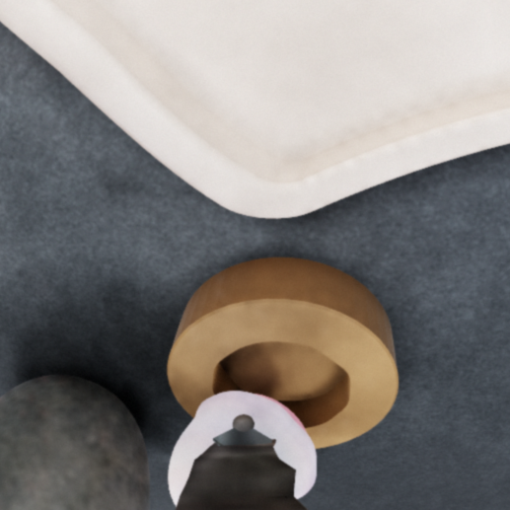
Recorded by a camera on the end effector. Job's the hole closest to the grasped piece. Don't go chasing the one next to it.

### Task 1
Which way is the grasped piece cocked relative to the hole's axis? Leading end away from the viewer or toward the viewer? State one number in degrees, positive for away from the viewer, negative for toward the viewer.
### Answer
8

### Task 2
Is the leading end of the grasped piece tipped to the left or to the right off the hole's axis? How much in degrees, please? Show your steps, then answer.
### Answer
Leading end at (268, 429)
10 mm back along its center line: (254, 447)
If it were straight, that would be at (265, 453)
The difference has a component of 11.6 px to the left
At about 2.9 px/mm, that's 11.6 / 2.9 = 4.0 mm
Its back end leans asin(4.0 / 10) = 24° that way, so its leading end points to the right
So: Right, 24°

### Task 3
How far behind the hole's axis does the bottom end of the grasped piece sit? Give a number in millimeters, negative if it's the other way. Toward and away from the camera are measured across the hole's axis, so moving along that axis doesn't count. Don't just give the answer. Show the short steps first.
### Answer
Leading end at (268, 429), hole at (281, 391)
Gap along the axis ≈ 8.1 mm
Pushed straight in, it lands at (270, 410)
Its miss has a component of 20.2 px away from the viewer
Scale that way ≈ 1.7 px/mm
Offset = 20.2 / 1.7 = 11.9 mm
So: 11.9

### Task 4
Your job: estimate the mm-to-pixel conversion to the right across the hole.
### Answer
2.9

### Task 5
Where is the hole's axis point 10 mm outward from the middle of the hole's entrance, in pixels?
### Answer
(279, 415)

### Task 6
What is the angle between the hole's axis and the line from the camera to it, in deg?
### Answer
51°
